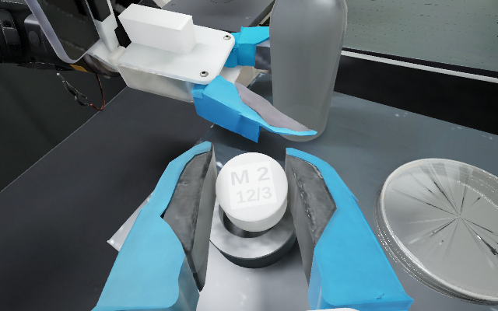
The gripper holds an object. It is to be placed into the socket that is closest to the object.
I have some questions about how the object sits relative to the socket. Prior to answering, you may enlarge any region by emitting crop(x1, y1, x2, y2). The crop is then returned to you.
crop(200, 150, 320, 270)
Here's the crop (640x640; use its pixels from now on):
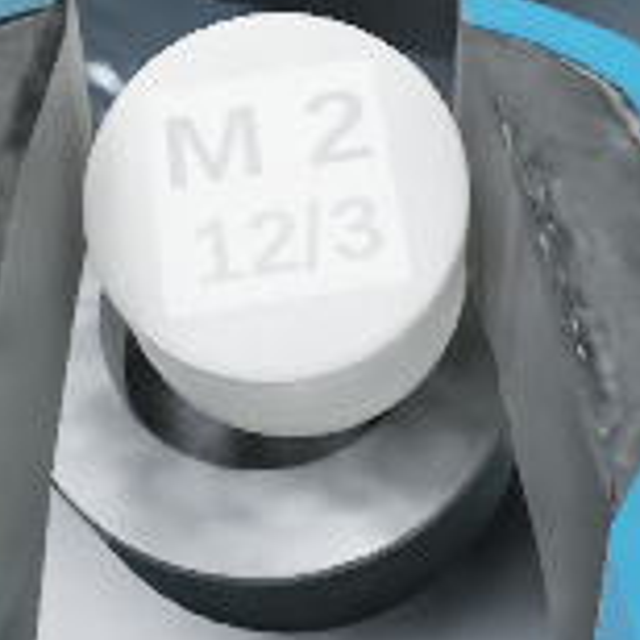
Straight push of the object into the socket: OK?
Not yet. Tilt the object's upper end 9° farther from the camera, pivoting on its bottom. Shift the object 5.0 mm left and 1.9 mm farther from the camera. Then guide it straight in.
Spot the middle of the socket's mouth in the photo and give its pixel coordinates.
(263, 299)
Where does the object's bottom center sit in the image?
(293, 257)
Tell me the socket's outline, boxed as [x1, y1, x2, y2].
[98, 152, 433, 469]
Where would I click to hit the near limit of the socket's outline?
(308, 463)
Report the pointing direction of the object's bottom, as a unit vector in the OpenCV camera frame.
[0.10, 0.45, 0.89]
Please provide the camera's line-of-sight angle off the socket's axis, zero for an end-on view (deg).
24°
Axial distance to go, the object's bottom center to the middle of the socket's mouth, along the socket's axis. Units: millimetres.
13.1 mm
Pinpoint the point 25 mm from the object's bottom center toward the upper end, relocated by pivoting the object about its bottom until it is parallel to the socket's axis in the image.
(267, 155)
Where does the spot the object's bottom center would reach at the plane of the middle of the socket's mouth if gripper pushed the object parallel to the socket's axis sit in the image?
(304, 301)
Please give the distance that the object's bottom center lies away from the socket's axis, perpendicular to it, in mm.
5.3 mm
